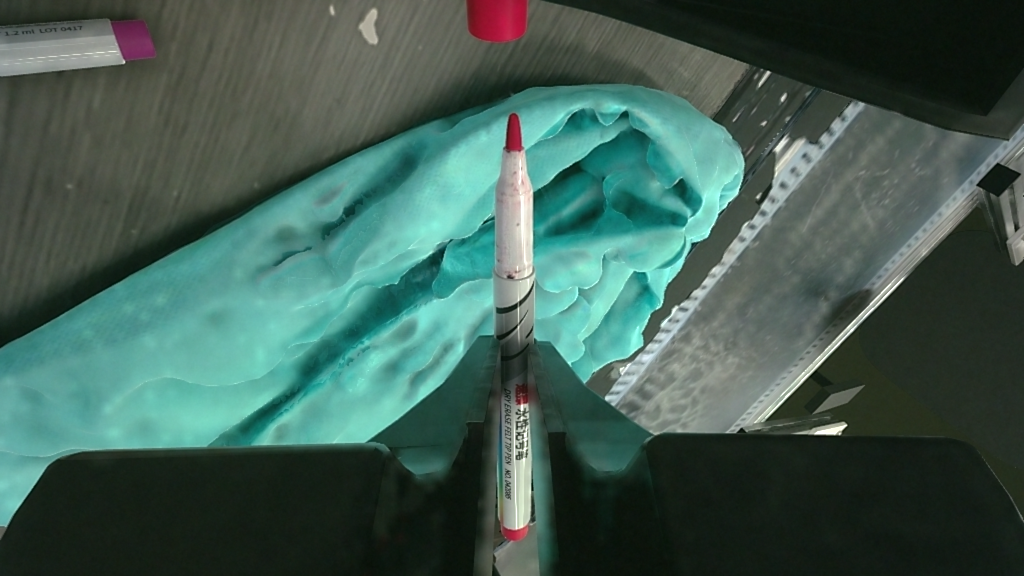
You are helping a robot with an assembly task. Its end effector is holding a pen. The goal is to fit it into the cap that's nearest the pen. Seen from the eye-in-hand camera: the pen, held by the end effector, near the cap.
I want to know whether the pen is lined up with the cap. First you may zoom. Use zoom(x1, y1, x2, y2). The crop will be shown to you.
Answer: zoom(300, 0, 650, 350)
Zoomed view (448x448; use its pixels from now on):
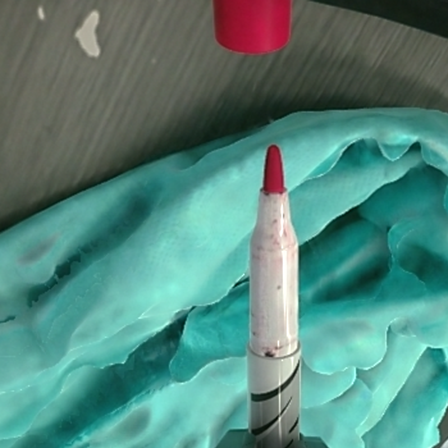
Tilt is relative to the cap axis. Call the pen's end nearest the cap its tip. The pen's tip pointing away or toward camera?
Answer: away
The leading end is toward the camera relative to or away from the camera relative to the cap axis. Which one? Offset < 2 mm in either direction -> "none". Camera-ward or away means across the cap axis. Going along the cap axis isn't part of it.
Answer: toward
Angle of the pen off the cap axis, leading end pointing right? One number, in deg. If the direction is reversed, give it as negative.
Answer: -1
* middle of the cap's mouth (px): [252, 37]
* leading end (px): [273, 144]
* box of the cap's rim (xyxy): [220, 24, 283, 51]
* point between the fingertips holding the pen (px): [272, 426]
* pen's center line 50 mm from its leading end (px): [273, 406]
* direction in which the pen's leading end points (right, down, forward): [0.00, -0.84, -0.54]
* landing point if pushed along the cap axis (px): [275, 51]
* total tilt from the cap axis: 15°
